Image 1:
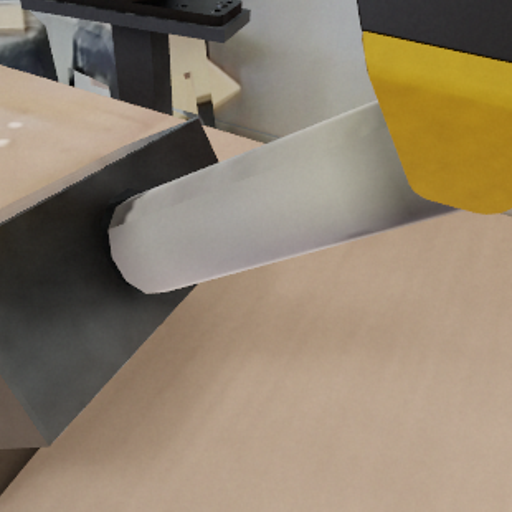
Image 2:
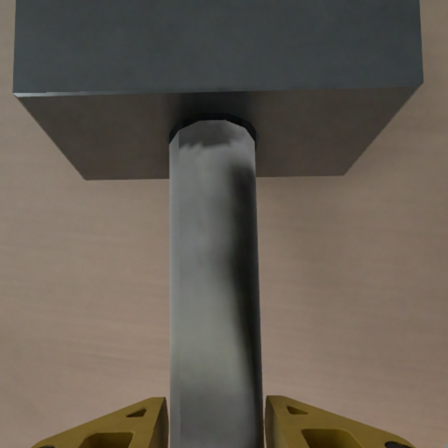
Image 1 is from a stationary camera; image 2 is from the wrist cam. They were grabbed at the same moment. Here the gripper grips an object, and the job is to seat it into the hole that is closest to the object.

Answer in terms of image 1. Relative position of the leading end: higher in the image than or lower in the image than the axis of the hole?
Lower
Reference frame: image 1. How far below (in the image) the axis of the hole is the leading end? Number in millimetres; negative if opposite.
+2
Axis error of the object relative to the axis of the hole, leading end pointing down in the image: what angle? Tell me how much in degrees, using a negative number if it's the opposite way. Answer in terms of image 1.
+2.4
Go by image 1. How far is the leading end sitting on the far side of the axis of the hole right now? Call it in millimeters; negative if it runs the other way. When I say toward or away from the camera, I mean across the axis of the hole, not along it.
0
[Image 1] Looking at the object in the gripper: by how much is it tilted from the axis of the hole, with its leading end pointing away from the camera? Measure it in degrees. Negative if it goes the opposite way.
+1.2
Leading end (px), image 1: (147, 244)
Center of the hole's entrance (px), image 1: (143, 239)
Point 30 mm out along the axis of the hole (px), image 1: (235, 214)
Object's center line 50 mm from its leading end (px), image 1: (307, 192)
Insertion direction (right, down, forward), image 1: [-0.87, 0.22, 0.44]
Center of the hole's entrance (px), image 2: (212, 144)
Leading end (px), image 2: (211, 149)
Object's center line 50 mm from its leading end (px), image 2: (211, 305)
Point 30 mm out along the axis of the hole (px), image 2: (213, 238)
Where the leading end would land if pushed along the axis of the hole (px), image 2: (211, 147)
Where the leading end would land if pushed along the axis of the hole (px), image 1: (146, 245)
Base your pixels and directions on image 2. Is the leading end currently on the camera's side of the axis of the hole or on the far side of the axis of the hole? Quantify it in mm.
Far side, 2 mm
